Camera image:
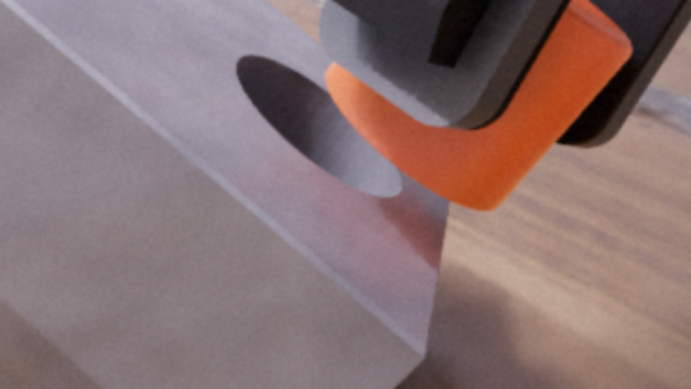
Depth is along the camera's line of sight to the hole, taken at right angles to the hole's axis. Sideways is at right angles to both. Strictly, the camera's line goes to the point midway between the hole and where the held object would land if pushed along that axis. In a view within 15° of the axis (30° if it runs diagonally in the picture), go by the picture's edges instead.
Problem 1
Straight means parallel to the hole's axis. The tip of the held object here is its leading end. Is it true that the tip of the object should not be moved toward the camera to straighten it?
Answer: No

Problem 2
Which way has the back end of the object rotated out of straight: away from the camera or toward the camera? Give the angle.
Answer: Toward the camera, 3°

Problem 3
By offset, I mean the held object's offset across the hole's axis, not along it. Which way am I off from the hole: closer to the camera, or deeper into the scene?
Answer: Closer to the camera.

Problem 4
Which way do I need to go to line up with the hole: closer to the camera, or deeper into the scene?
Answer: Deeper into the scene.

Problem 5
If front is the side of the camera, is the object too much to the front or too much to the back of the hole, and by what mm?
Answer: Too much to the front, 5.9 mm.

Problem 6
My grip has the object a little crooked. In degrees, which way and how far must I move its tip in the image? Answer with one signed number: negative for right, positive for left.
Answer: 2°

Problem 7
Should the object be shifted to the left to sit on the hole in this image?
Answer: Yes

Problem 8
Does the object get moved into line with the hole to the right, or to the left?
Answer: left

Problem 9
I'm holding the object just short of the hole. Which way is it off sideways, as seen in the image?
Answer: Right.
